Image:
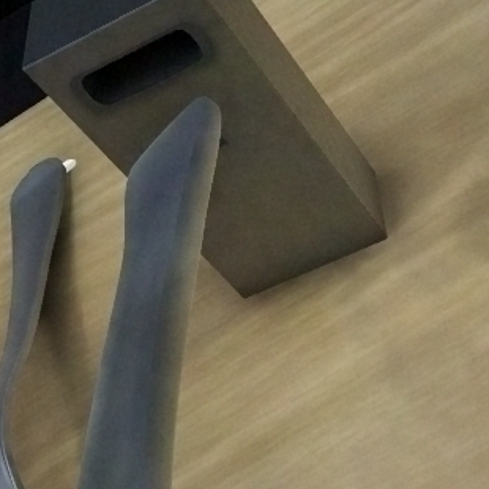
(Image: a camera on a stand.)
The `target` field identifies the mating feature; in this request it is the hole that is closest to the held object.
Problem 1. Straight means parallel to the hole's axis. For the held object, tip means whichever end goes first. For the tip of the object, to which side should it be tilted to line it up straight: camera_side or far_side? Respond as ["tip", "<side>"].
["tip", "camera_side"]
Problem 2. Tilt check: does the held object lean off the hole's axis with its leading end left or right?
Right
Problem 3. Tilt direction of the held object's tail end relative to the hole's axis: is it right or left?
Left
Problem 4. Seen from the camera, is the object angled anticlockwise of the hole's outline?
Yes
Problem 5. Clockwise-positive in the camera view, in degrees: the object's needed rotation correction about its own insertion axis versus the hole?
16°
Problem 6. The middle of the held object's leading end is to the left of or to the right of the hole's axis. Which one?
Right
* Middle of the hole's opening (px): (142, 69)
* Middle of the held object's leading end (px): (177, 128)
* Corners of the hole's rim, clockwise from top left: (76, 80), (183, 25), (208, 57), (103, 110)
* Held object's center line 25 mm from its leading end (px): (169, 181)
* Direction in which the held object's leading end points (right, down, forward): [-0.05, -0.36, 0.93]
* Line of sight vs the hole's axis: 39 degrees
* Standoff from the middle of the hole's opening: 0.0170 m
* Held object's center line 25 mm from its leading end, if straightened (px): (178, 232)
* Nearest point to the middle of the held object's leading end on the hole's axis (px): (140, 129)
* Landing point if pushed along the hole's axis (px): (176, 67)
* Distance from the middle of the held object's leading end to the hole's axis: 0.0064 m
